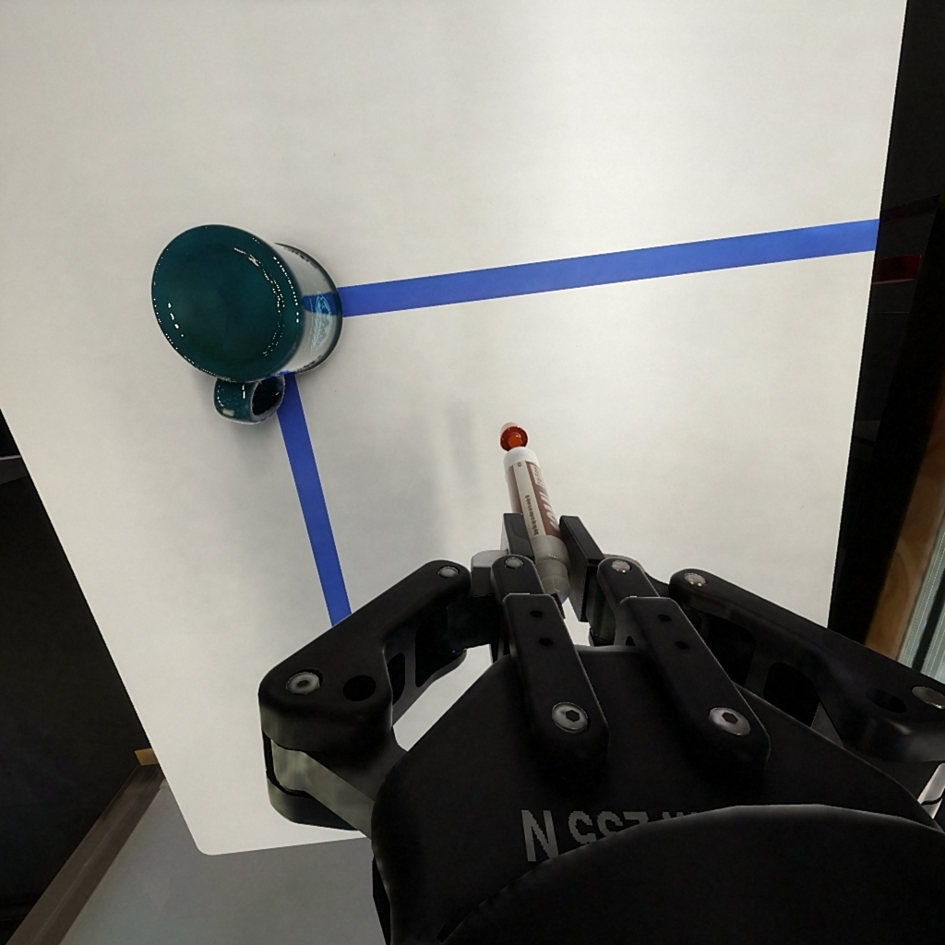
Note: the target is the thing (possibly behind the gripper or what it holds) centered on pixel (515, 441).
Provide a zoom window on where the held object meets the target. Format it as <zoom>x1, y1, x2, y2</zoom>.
<zoom>460, 400, 560, 500</zoom>
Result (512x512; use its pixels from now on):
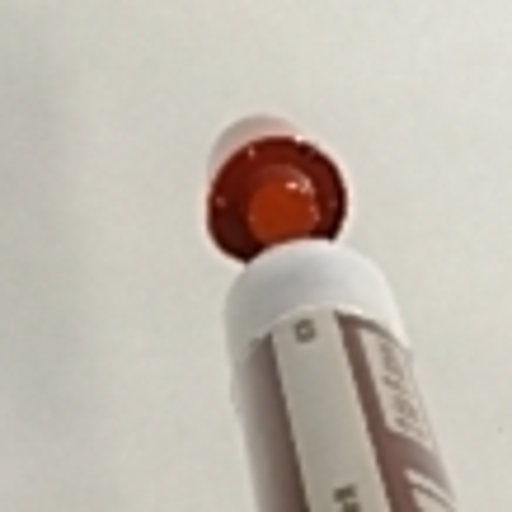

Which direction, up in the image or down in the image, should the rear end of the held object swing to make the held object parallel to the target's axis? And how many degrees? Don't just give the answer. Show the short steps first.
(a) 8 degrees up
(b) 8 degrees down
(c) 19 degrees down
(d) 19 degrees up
Leading end at (307, 319)
30 mm back along its center line: (341, 455)
If it were straight, that would be at (347, 413)
The difference has a component of 43.0 px down in the image
At about 10.49 px/mm, that's 43.0 / 10.49 = 4.1 mm
Its rear end leans asin(4.1 / 30) = 8° that way, so its leading end points up in the image
=> a

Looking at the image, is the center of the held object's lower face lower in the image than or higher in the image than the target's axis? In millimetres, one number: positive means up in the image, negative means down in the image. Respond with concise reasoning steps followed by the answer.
Leading end at (307, 319), target at (282, 215)
Gap along the axis ≈ 59.5 mm
Pushed straight on, it lands at (251, 186)
Its miss has a component of 28.8 px up in the image
Scale that way ≈ 7.69 px/mm
Offset = 28.8 / 7.69 = 3.7 mm
=> 3.7

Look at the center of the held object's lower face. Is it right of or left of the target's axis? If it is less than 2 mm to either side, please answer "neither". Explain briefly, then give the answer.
Leading end at (307, 319), target at (282, 215)
Gap along the axis ≈ 59.5 mm
Pushed straight on, it lands at (251, 186)
Its miss has a component of 32.4 px left
Scale that way ≈ 7.86 px/mm
Offset = 32.4 / 7.86 = 4.1 mm
=> left

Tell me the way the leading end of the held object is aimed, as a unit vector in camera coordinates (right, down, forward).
[-0.01, -0.43, 0.90]
